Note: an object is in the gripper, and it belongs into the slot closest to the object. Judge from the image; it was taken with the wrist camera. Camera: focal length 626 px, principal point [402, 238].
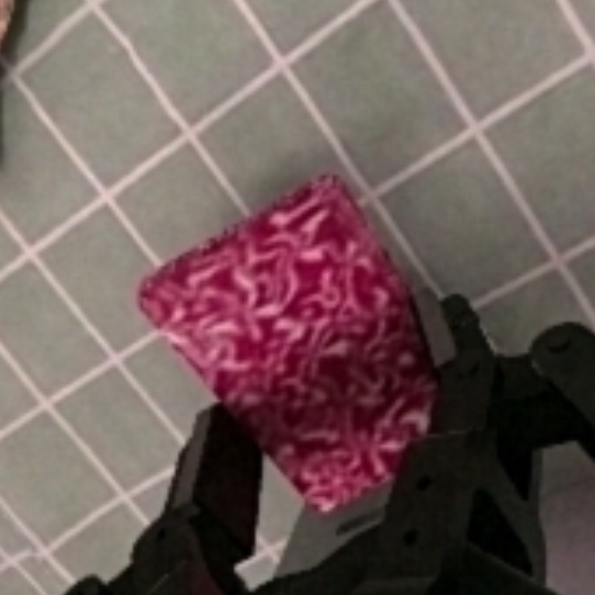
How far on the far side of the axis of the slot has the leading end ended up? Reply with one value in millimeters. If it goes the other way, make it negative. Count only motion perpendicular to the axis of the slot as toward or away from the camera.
6
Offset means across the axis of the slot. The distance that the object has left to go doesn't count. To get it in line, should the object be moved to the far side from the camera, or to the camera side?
To the camera side, 6 mm.
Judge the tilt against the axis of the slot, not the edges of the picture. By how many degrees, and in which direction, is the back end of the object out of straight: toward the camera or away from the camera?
12°, toward the camera
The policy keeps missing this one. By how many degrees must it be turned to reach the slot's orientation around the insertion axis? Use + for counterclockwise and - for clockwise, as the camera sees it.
-12°
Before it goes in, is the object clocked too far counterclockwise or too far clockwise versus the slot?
counterclockwise
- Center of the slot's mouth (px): [420, 495]
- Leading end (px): [402, 467]
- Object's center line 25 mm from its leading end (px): [360, 410]
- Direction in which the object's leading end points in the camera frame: [0.48, 0.79, 0.38]
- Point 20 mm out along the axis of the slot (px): [383, 442]
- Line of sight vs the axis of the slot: 61°
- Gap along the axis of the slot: 7 mm
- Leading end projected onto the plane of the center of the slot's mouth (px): [415, 486]
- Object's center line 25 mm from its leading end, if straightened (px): [356, 402]
